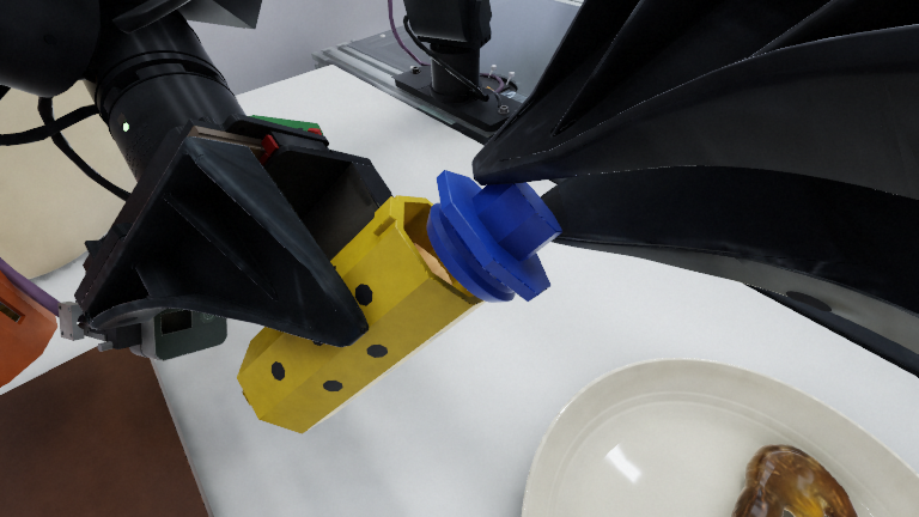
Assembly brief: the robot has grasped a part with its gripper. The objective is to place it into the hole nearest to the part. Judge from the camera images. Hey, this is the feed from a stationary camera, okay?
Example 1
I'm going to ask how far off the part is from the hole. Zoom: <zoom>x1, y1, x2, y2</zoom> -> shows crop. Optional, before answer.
<zoom>340, 170, 610, 440</zoom>
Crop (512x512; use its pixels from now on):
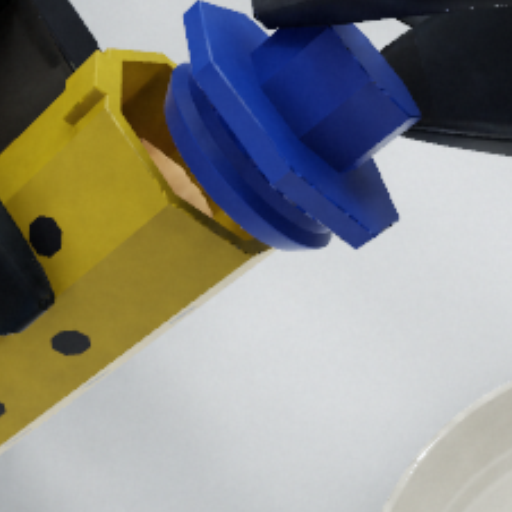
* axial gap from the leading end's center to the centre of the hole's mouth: 6.9 mm
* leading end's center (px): (237, 167)
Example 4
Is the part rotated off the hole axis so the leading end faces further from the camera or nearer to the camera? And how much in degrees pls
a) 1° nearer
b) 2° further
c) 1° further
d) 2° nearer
d
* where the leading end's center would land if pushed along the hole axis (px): (208, 190)
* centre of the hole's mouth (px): (203, 145)
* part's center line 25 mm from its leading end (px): (350, 73)
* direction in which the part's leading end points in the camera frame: [-0.72, 0.60, 0.36]
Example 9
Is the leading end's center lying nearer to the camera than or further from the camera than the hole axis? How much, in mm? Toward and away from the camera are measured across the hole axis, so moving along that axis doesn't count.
nearer, 10.9 mm
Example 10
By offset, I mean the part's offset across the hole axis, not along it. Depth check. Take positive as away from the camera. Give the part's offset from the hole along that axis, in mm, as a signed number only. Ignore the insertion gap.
-10.9
